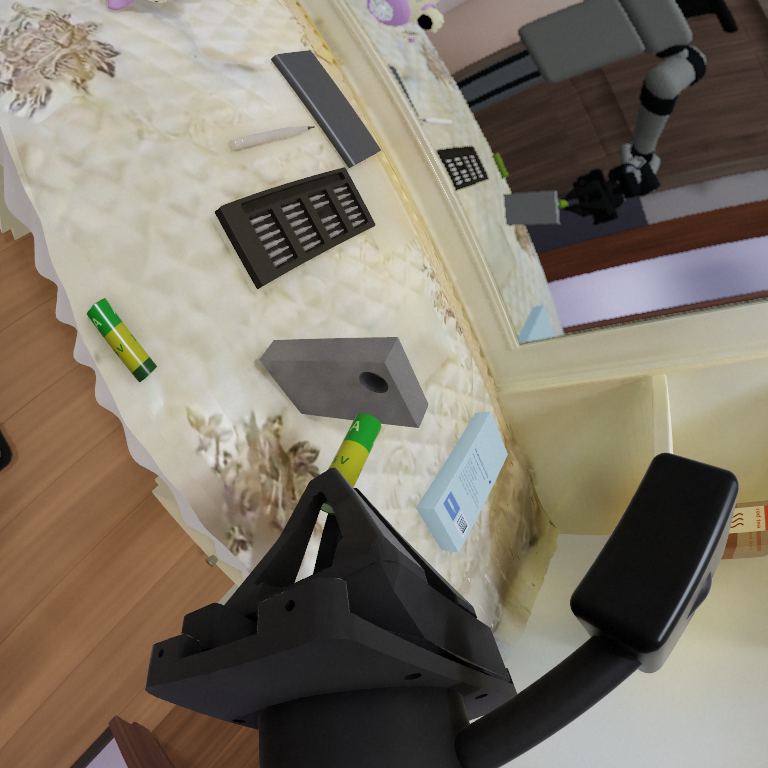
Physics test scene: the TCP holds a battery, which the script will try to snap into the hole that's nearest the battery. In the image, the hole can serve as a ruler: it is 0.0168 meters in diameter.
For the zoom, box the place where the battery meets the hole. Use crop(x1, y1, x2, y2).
crop(320, 340, 470, 490)
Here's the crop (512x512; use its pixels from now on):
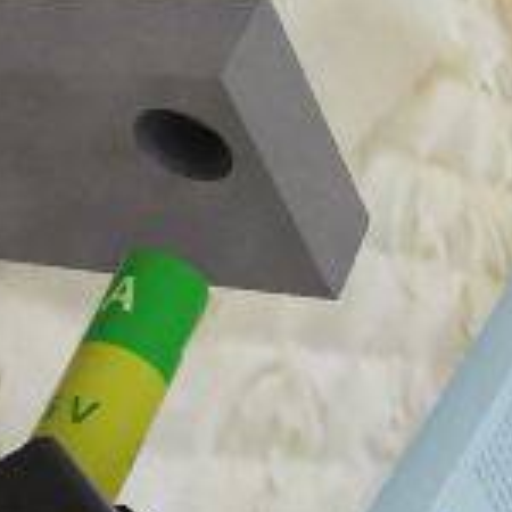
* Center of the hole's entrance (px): (182, 146)
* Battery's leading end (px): (168, 275)
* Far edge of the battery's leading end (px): (156, 298)
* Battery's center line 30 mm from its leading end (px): (85, 443)
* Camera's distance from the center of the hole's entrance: 21.0 cm
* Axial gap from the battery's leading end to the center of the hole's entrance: 23 mm
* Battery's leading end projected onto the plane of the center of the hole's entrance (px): (226, 158)
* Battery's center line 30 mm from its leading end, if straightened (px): (81, 451)

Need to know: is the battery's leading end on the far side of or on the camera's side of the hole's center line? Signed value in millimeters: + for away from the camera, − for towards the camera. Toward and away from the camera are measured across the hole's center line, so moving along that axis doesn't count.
-3

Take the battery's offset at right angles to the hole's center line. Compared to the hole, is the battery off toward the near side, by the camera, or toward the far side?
Toward the near side, 3 mm.

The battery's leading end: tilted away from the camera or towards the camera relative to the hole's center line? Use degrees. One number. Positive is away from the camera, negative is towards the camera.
6.4

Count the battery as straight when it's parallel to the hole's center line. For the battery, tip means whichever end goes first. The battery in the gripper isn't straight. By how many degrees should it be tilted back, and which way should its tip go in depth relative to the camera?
6.4°, tip toward the camera
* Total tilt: 6.4 deg
